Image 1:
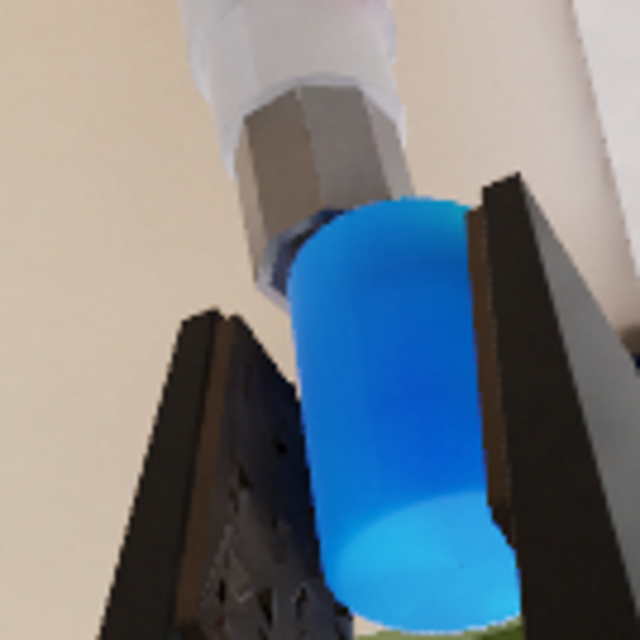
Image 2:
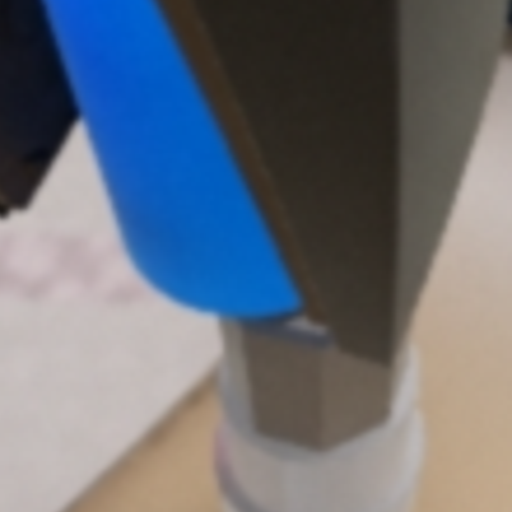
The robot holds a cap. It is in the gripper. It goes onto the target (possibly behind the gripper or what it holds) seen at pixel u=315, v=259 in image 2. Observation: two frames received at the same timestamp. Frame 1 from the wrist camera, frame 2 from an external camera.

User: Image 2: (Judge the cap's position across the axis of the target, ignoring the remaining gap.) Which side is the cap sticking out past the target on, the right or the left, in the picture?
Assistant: left
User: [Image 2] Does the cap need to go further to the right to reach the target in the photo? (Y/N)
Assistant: Y
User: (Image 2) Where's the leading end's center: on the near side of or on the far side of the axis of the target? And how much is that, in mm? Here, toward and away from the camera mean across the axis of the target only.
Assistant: Far side, 3 mm
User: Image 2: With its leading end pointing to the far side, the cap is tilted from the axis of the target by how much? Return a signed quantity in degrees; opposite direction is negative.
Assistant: 4.3
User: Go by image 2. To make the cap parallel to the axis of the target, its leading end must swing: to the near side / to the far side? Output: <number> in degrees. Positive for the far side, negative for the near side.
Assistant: -4.3
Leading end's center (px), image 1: (403,279)
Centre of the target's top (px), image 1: (342,266)
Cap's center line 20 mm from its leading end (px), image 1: (432,424)
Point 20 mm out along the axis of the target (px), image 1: (377,412)
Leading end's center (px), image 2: (253,201)
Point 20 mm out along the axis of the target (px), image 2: (304,88)
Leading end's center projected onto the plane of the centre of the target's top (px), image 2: (257,237)
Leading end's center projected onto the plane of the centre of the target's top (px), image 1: (394,245)
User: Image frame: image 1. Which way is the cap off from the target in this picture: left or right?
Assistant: right
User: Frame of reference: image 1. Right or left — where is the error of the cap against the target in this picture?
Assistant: Right
